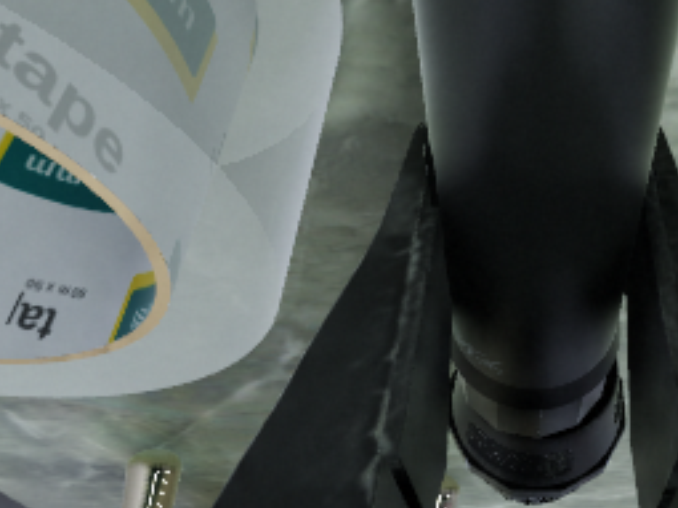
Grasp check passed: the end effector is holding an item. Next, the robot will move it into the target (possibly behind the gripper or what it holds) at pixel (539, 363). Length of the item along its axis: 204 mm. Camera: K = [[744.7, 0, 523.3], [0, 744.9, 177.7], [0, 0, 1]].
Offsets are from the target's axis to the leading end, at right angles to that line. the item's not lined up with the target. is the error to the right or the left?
to the left
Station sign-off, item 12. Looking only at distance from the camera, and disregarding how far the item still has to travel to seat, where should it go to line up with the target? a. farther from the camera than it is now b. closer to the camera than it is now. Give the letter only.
a
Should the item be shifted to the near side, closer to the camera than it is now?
No
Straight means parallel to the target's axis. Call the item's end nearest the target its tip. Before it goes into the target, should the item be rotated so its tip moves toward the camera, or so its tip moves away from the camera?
It should be rotated so its tip moves toward the camera.
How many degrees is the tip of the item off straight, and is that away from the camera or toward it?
2°, away from the camera
